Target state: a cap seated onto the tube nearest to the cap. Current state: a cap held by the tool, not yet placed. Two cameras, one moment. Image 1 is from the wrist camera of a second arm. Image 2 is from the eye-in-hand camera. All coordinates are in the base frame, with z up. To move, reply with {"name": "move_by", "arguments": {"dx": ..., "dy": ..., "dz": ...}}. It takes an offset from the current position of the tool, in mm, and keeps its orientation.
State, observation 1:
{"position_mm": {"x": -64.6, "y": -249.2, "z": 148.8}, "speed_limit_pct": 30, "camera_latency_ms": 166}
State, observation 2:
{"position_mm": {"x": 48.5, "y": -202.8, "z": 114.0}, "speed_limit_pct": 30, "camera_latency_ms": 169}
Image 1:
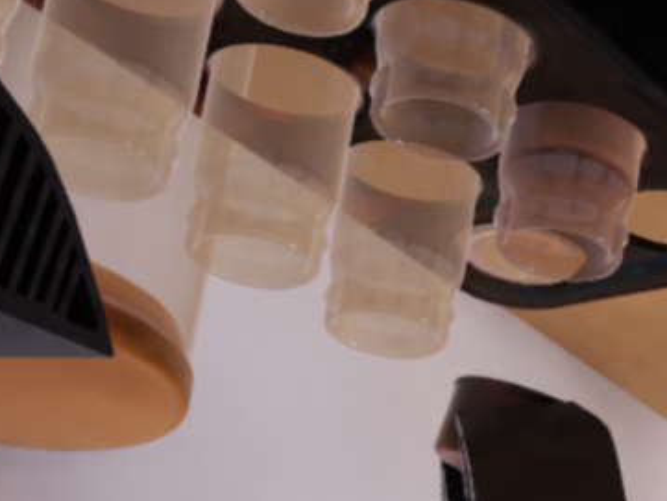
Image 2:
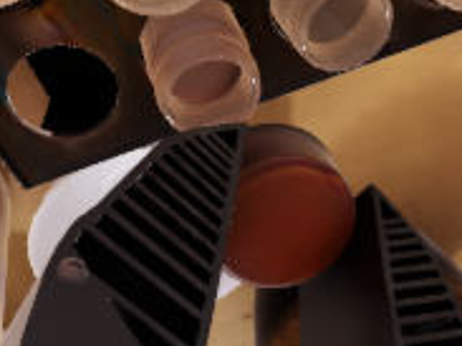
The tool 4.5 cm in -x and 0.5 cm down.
{"name": "move_by", "arguments": {"dx": -45.0, "dy": 0.0, "dz": -5.0}}

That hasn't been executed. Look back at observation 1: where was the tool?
{"x": -64.6, "y": -249.2, "z": 148.8}

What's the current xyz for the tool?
{"x": 48.5, "y": -202.8, "z": 114.0}

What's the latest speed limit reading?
30%
